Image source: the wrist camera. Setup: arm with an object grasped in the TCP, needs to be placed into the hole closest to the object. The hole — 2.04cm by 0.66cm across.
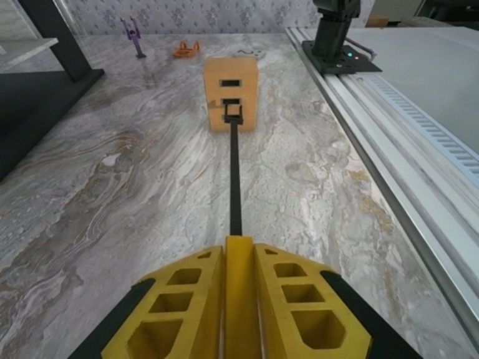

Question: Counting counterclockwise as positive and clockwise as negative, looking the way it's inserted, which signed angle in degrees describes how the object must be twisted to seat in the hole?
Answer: 9°
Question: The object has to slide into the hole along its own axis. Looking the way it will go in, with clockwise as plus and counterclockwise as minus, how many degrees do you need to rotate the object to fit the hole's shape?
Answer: -9°
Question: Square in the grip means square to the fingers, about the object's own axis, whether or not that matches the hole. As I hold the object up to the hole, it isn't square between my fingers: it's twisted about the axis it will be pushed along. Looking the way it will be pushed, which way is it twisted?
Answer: Clockwise
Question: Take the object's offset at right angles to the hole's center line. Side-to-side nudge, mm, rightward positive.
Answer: -2.7 mm
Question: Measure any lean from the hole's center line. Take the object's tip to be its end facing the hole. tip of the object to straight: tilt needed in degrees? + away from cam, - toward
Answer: -2°
